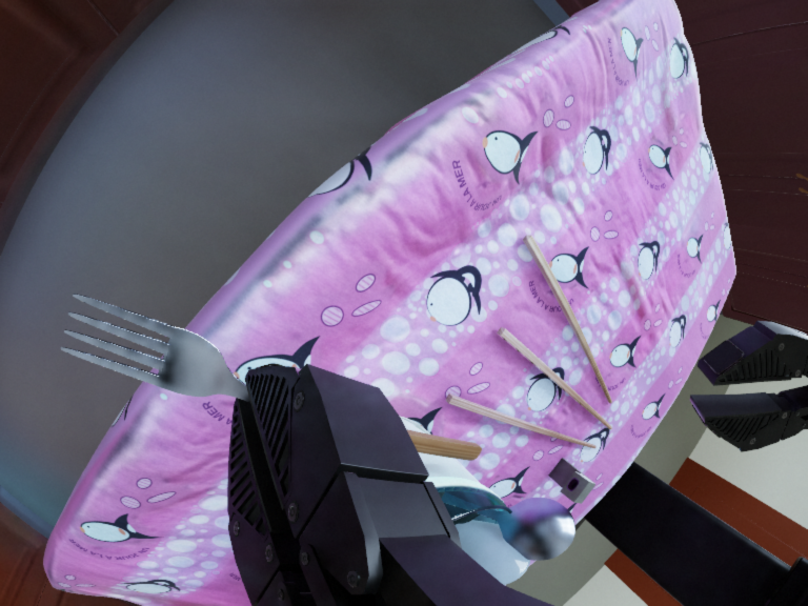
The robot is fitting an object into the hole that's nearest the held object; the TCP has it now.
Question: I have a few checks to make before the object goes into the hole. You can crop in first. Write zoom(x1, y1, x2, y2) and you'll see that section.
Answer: zoom(410, 380, 630, 600)
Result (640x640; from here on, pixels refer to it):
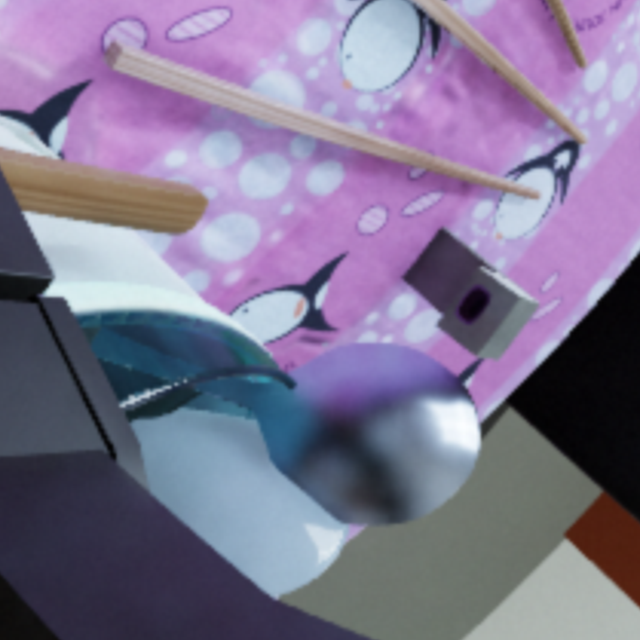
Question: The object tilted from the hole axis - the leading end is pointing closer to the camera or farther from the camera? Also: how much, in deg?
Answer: 5° closer
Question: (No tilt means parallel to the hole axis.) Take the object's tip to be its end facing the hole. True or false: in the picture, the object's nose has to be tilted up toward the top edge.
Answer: False
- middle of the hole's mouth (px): (473, 304)
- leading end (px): (194, 211)
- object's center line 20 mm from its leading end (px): (128, 200)
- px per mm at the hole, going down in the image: 2.8
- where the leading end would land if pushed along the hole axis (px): (479, 304)
